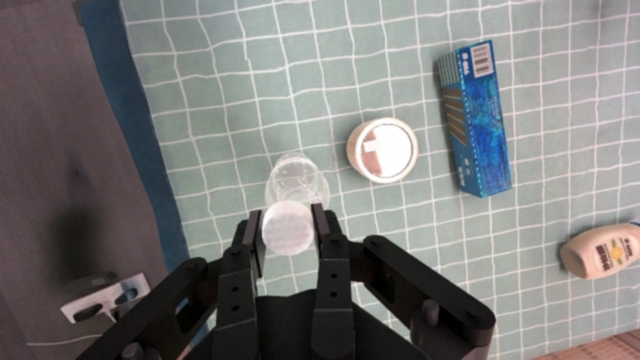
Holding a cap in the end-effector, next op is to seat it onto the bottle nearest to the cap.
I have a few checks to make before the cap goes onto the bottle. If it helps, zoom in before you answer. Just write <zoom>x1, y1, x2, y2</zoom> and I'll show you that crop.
<zoom>250, 160, 350, 260</zoom>
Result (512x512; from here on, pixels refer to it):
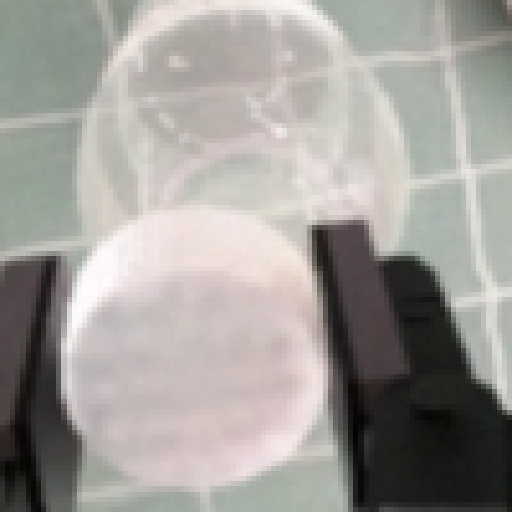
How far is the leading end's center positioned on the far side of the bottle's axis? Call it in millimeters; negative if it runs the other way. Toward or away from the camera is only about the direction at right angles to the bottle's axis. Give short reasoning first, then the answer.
Leading end at (196, 320), bottle at (255, 260)
Gap along the axis ≈ 34.7 mm
Pushed straight on, it lands at (197, 243)
Its miss has a component of 21.0 px nearer to the camera
Scale that way ≈ 6.73 px/mm
Offset = 21.0 / 6.73 = 3.1 mm
Answer: -3.1
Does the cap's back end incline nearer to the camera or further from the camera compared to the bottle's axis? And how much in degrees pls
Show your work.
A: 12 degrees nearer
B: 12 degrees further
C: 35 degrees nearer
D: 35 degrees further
Leading end at (196, 320)
10 mm back along its center line: (196, 364)
If it were straight, that would be at (196, 347)
The difference has a component of 17.0 px further from the camera
At about 8.45 px/mm, that's 17.0 / 8.45 = 2.0 mm
Its back end leans asin(2.0 / 10) = 12° that way, so its leading end points nearer to the camera
Answer: B
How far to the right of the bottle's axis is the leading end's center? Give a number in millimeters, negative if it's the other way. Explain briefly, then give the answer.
Leading end at (196, 320), bottle at (255, 260)
Gap along the axis ≈ 34.7 mm
Pushed straight on, it lands at (197, 243)
Its miss has a component of 56.5 px to the left
Scale that way ≈ 6.99 px/mm
Offset = 56.5 / 6.99 = 8.1 mm
Answer: -8.1
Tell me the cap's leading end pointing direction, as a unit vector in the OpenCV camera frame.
[-0.10, -0.36, 0.93]
